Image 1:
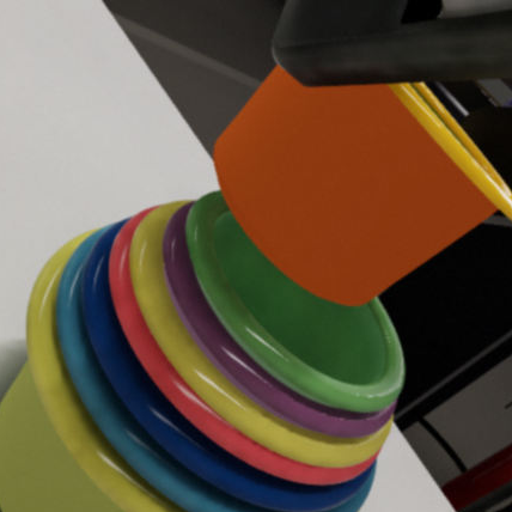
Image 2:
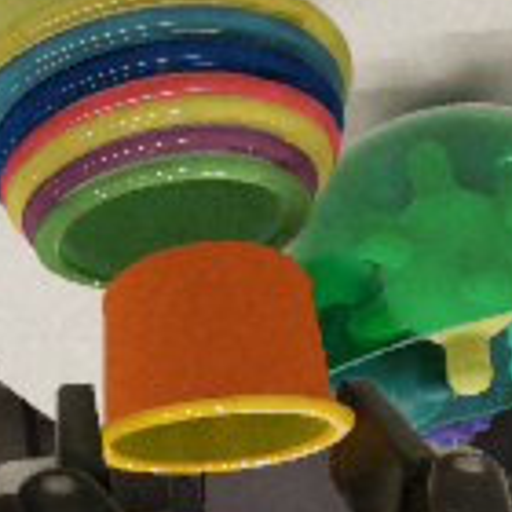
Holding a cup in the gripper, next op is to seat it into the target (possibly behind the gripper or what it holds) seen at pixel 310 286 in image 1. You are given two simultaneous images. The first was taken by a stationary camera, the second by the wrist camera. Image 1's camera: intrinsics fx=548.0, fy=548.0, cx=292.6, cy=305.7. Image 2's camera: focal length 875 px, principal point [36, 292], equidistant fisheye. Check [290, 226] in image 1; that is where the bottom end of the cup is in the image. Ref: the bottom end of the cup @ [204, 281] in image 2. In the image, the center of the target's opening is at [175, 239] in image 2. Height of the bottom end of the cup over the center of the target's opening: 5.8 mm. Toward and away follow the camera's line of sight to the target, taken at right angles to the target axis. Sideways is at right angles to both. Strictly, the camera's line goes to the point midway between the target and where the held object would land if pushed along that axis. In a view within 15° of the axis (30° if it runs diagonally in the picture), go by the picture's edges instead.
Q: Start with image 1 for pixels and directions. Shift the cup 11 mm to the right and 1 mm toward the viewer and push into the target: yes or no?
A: No. Tilt the cup's back end 4° to the left, pivoting on its leading end. Then make that move, and slide it straight in.
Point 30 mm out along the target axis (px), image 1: [422, 177]
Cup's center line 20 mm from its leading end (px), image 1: [367, 154]
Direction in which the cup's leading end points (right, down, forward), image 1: [-0.69, 0.58, 0.43]
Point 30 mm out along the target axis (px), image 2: [199, 387]
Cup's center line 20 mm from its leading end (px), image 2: [214, 375]
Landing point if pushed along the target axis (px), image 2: [200, 255]
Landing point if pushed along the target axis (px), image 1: [272, 245]
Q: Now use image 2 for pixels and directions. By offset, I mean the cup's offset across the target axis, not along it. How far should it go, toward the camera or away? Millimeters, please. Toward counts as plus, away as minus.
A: +10 mm
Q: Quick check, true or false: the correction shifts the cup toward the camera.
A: True
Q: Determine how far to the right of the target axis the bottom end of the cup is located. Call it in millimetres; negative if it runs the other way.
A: 4
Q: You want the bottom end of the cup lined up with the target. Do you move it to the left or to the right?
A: Left
